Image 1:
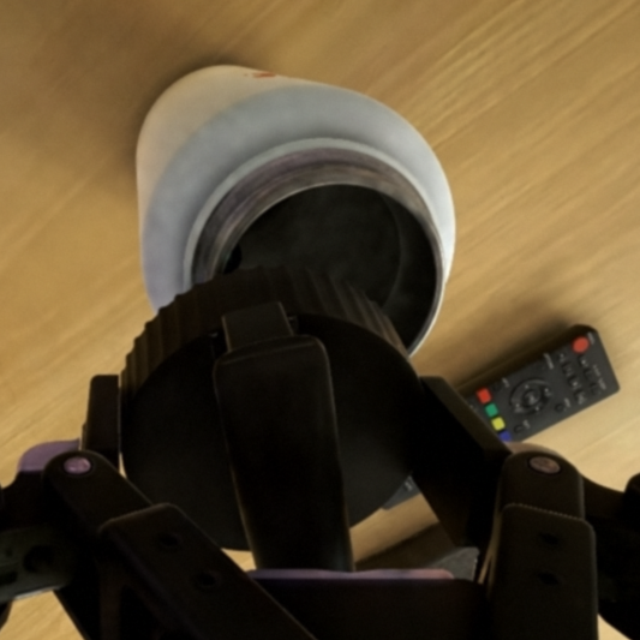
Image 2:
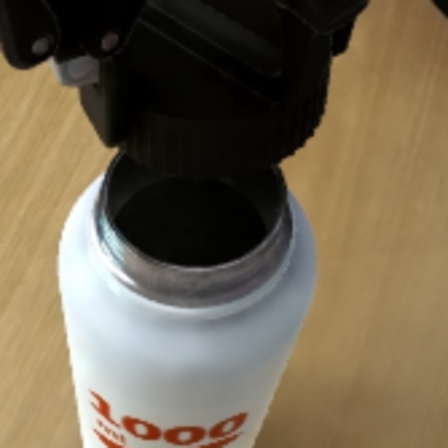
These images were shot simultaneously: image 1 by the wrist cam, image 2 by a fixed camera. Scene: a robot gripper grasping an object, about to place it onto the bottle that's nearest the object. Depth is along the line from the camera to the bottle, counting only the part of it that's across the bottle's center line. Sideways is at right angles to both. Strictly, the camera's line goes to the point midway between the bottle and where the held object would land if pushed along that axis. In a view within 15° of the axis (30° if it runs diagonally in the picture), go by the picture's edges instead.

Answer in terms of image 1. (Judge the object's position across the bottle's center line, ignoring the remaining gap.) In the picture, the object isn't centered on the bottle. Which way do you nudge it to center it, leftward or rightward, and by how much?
Rightward, 26 mm

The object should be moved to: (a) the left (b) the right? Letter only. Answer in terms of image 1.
b

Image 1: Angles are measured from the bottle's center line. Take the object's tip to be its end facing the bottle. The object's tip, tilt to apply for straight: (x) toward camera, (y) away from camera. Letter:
y

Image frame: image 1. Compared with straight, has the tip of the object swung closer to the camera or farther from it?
closer

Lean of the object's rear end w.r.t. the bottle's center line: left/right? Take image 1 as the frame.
Left

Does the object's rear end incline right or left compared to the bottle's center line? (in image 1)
Left

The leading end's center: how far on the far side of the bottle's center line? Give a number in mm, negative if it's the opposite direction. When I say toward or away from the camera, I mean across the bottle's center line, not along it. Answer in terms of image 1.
9
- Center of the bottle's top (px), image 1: (327, 295)
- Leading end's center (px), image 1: (259, 393)
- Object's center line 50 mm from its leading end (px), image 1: (298, 547)
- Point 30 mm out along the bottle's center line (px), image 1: (364, 342)
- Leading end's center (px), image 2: (211, 101)
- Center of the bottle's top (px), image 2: (194, 192)
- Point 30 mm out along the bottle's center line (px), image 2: (201, 126)
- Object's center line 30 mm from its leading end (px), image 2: (212, 14)
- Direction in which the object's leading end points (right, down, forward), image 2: [0.12, 0.53, 0.84]
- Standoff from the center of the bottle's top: 10 mm
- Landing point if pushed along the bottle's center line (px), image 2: (208, 124)
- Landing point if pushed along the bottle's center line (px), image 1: (252, 375)

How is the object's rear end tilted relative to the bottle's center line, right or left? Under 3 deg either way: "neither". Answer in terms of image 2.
Left

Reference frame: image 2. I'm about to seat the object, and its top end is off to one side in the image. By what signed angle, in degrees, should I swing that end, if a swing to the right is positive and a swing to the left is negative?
5°

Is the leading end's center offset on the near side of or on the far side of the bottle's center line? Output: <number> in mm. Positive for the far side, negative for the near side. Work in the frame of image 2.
27
